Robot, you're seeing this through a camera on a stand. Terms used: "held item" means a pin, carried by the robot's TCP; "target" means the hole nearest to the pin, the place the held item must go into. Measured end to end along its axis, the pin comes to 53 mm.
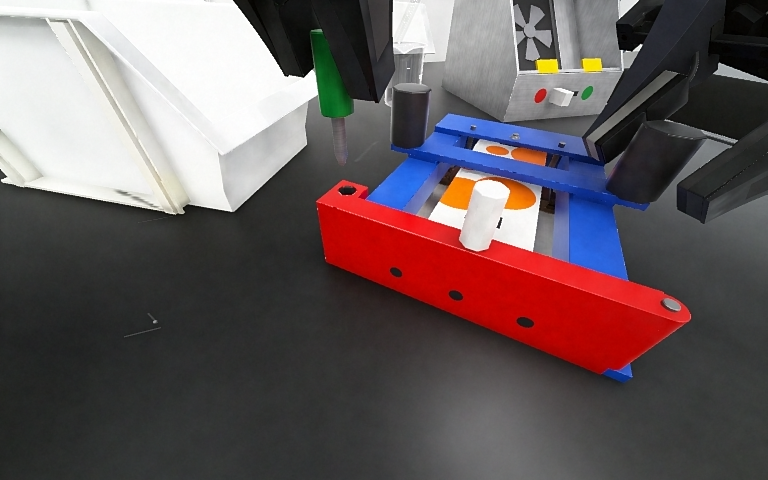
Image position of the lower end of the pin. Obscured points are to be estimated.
(342, 164)
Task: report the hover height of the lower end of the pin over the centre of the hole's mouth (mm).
12.9
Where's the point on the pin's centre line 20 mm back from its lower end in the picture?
(338, 122)
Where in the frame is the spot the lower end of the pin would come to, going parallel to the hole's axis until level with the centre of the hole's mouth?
(343, 187)
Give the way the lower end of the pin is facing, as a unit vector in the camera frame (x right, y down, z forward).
[-0.01, 0.75, 0.66]
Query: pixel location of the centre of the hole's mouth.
(347, 190)
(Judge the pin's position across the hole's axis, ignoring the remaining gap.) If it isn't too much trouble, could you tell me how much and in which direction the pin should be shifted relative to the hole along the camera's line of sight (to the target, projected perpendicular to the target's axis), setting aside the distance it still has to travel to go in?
3.0 mm toward the camera
